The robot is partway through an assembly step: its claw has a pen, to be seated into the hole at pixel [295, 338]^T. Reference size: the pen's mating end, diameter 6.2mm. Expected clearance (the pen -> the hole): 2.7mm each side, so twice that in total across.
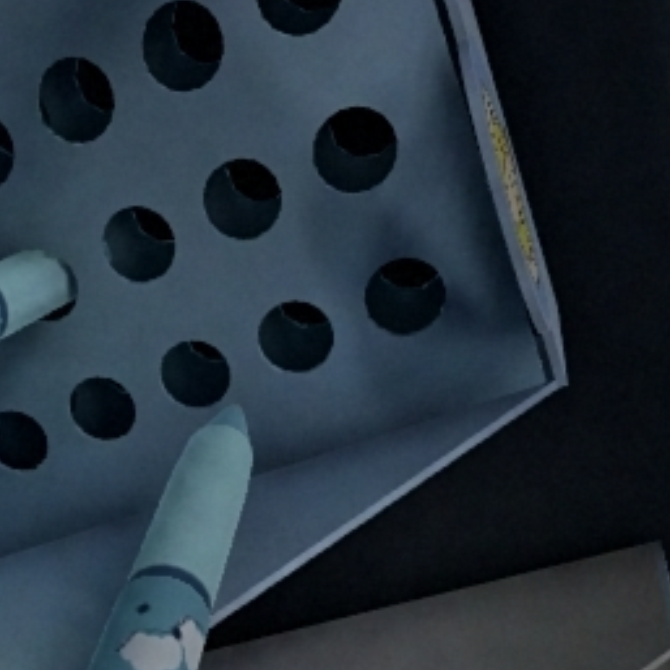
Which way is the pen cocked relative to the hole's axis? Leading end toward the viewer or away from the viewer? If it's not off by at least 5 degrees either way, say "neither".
neither
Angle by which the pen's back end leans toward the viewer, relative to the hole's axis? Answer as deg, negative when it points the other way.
-1
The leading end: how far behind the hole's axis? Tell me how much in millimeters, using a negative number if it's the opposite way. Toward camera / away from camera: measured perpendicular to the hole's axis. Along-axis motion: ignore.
5.7
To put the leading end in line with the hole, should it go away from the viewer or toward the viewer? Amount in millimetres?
Toward, 5.7 mm
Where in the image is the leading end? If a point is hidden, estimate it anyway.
(234, 411)
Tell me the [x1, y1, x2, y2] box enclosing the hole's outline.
[257, 300, 333, 374]
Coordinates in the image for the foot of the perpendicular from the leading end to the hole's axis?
(280, 386)
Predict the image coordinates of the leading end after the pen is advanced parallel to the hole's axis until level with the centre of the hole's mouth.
(252, 362)
